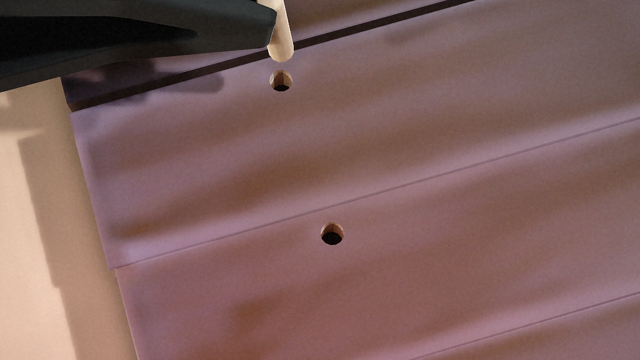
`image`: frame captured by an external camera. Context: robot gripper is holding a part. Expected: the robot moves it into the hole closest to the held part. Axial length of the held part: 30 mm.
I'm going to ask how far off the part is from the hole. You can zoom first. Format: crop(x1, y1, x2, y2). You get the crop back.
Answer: crop(220, 30, 330, 140)
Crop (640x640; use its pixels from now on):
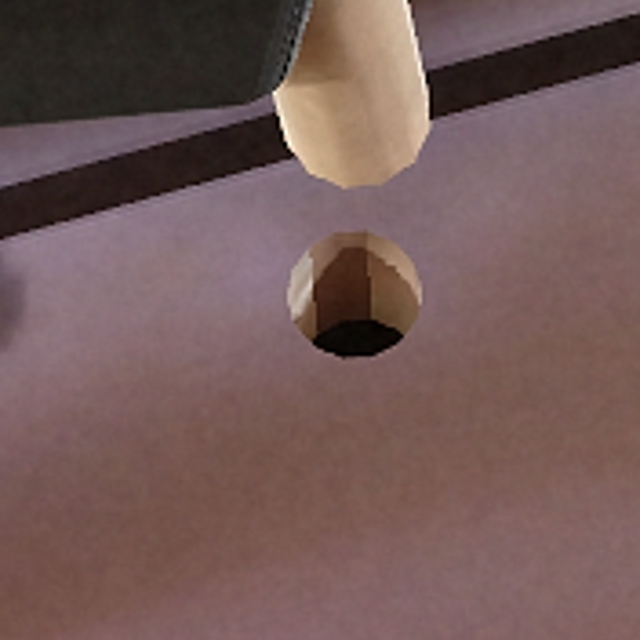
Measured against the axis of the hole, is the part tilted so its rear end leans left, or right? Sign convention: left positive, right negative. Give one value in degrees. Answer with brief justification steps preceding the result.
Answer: Lower end at (358, 124)
10 mm back along its center line: (335, 31)
If it were straight, that would be at (353, 38)
The difference has a component of 17.4 px left
At about 27.17 px/mm, that's 17.4 / 27.17 = 0.6 mm
Its rear end leans asin(0.6 / 10) = 3° that way, so its lower end points right
Final answer: 3
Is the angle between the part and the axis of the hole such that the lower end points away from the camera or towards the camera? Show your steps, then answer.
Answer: Lower end at (358, 124)
10 mm back along its center line: (335, 31)
If it were straight, that would be at (353, 38)
The difference has a component of 8.9 px away from the camera
At about 25.84 px/mm, that's 8.9 / 25.84 = 0.3 mm
Its rear end leans asin(0.3 / 10) = 2° that way, so its lower end points towards the camera
Final answer: Towards
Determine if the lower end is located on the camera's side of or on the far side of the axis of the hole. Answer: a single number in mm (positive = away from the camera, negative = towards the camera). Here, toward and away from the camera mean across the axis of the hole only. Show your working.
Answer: Lower end at (358, 124), hole at (354, 294)
Gap along the axis ≈ 21.9 mm
Pushed straight in, it lands at (368, 293)
Its miss has a component of 0.3 px away from the camera
Scale that way ≈ 23.52 px/mm
Offset = 0.3 / 23.52 = 0.0 mm
Final answer: 0.0
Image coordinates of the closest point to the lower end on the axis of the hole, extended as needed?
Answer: (343, 125)
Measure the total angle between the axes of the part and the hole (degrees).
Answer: 4
